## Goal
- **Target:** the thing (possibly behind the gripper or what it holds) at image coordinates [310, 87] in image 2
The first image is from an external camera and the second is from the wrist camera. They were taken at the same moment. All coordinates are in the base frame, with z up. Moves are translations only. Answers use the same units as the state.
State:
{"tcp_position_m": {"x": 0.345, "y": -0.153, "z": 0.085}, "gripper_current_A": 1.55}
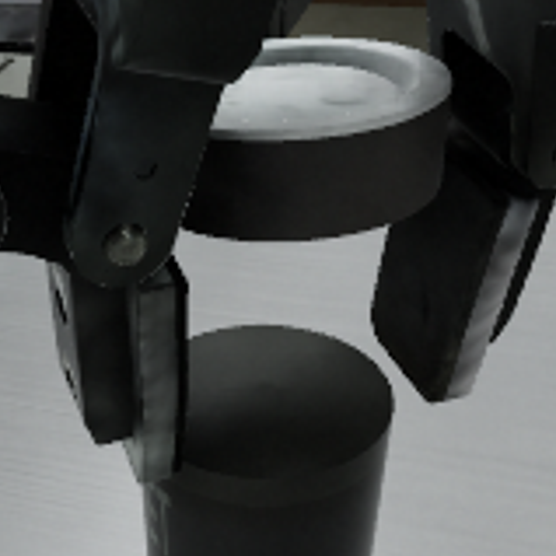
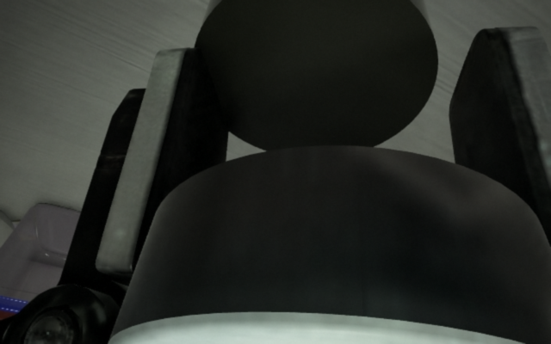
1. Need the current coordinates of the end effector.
{"x": 0.345, "y": -0.153, "z": 0.085}
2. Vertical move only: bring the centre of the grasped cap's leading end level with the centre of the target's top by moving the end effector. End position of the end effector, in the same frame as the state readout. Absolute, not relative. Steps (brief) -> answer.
Now at {"x": 0.345, "y": -0.153, "z": 0.085}
Move by {"x": 0.000, "y": 0.000, "z": -0.033}
x: 0.345 + 0.000 = 0.345
y: -0.153 + 0.000 = -0.153
z: 0.085 - 0.033 = 0.052
Answer: {"x": 0.345, "y": -0.153, "z": 0.052}
